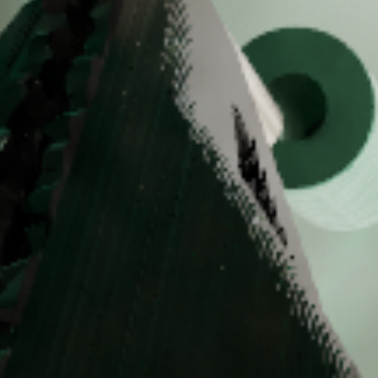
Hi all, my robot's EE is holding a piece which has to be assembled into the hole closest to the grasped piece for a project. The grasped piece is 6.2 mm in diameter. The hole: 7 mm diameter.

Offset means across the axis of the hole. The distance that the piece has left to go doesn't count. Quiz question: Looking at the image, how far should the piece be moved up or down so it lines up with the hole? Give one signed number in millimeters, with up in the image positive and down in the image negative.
+2.9 mm
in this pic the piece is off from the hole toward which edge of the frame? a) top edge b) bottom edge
b
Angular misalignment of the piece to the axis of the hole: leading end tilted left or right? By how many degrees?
Unclear from this view: somewhere between 5° left and 56° right. I'd look again from closer, or from another side.
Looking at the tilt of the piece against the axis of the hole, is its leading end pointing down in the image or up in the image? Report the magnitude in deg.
Can't tell exactly from this view: probably between 4° down and 65° down. A closer look or another angle would help.
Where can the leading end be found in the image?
(252, 126)
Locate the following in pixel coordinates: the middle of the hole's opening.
(293, 107)
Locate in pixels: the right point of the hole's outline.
(328, 106)
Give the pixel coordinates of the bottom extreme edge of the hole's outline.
(293, 142)
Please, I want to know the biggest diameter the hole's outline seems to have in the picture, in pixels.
70 px
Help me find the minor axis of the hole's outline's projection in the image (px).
67 px
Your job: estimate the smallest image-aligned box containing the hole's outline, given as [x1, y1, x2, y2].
[259, 72, 327, 142]
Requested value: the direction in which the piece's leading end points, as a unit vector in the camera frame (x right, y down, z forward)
[0.22, 0.41, 0.88]
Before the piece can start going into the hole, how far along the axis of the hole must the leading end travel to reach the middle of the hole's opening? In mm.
Can't tell exactly from nearly end-on: probably 0 to 16 mm. A side view would settle it.
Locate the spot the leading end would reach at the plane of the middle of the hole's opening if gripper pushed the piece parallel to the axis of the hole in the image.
(264, 137)
